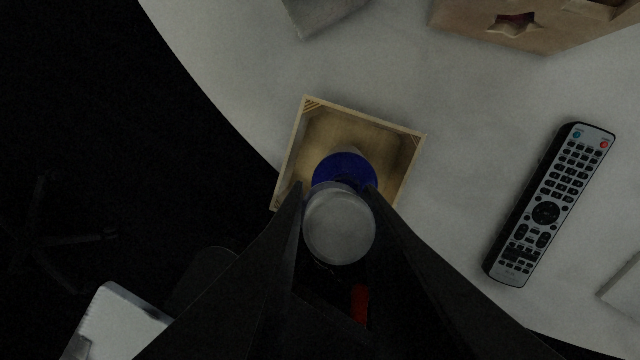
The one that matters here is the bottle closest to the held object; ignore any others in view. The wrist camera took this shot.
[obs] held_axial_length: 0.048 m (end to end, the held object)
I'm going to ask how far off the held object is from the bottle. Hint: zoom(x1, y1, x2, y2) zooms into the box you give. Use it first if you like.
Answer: zoom(230, 120, 420, 310)
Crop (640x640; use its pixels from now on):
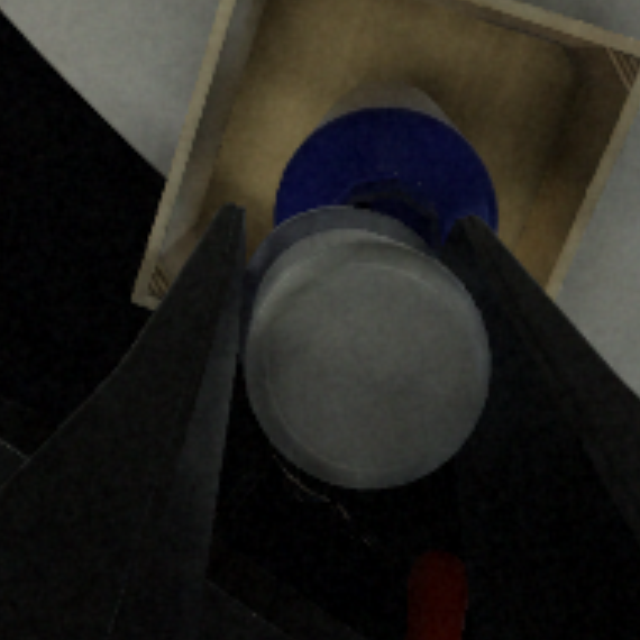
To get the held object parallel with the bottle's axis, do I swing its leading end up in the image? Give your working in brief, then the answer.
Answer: Leading end at (336, 303)
30 mm back along its center line: (356, 336)
If it were straight, that would be at (320, 388)
The difference has a component of 50.4 px up in the image
At about 8.43 px/mm, that's 50.4 / 8.43 = 6.0 mm
Its back end leans asin(6.0 / 30) = 12° that way, so its leading end points down in the image
=> yes
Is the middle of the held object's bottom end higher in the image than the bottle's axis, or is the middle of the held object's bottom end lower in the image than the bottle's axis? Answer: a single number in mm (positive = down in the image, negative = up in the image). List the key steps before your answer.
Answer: Leading end at (336, 303), bottle at (384, 248)
Gap along the axis ≈ 37.6 mm
Pushed straight on, it lands at (347, 242)
Its miss has a component of 4.6 px up in the image
Scale that way ≈ 5.0 px/mm
Offset = 4.6 / 5.0 = 0.9 mm
=> -0.9
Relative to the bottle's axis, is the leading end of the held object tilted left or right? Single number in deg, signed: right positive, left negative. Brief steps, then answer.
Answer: Leading end at (336, 303)
30 mm back along its center line: (356, 336)
If it were straight, that would be at (320, 388)
The difference has a component of 34.7 px right
At about 8.95 px/mm, that's 34.7 / 8.95 = 3.9 mm
Its back end leans asin(3.9 / 30) = 7° that way, so its leading end points left
=> -7
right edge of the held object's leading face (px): (433, 305)
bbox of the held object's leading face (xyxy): [239, 206, 431, 401]
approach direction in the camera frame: [0.10, -0.19, 0.98]
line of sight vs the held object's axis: 8 deg
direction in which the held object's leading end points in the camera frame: [-0.03, 0.01, 1.00]
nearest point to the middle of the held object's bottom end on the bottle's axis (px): (384, 311)
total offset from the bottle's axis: 7.2 mm
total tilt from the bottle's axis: 14 deg
